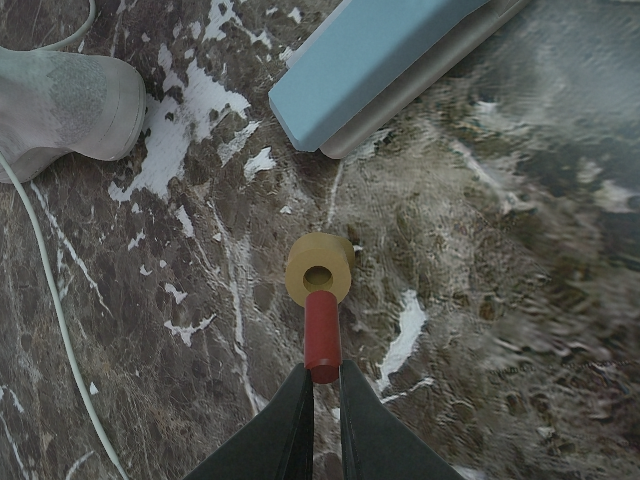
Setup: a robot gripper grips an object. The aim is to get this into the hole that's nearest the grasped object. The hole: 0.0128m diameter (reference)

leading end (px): (321, 300)
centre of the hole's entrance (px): (318, 280)
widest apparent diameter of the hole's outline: 30 px
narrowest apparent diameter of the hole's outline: 28 px
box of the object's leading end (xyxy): [304, 288, 337, 311]
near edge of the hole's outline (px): (317, 265)
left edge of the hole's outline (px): (302, 280)
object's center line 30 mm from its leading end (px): (323, 369)
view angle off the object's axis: 44°
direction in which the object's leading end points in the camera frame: [-0.02, -0.58, 0.81]
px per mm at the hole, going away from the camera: 2.2
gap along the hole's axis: 21.6 mm
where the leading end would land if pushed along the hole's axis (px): (319, 279)
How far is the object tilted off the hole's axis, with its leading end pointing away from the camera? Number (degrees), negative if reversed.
-21
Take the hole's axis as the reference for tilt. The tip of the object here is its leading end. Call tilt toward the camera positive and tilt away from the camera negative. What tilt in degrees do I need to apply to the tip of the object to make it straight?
-21°
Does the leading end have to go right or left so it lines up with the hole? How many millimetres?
left, 0.8 mm
